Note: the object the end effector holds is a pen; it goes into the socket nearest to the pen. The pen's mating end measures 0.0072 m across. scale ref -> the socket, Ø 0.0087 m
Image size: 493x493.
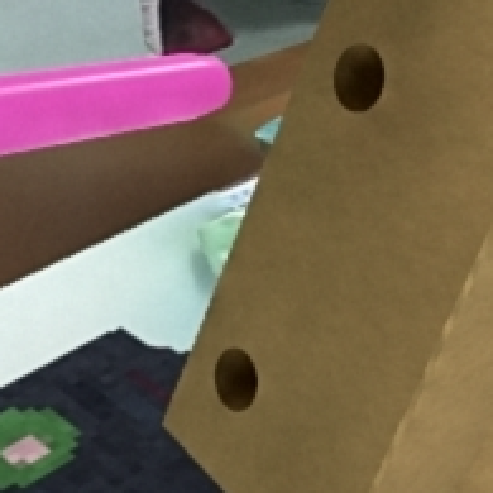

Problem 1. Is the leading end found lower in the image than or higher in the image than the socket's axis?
lower
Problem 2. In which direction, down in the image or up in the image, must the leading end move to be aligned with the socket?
up
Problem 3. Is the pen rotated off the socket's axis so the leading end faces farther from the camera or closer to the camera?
farther
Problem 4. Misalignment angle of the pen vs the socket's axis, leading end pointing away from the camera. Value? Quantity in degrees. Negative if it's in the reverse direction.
8
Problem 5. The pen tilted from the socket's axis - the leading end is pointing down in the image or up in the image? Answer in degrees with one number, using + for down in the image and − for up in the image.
-10
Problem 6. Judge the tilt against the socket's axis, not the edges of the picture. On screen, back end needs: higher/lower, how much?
Higher, 10°
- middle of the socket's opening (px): [358, 77]
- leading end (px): [210, 82]
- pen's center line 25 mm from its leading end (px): [34, 110]
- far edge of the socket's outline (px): [333, 75]
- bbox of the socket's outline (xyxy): [333, 43, 384, 112]
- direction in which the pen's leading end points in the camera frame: [0.53, -0.16, 0.83]
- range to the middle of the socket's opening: 15.6 cm
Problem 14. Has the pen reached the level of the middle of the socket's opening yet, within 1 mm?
no
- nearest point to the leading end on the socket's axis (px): [214, 61]
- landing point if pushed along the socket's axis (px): [355, 96]
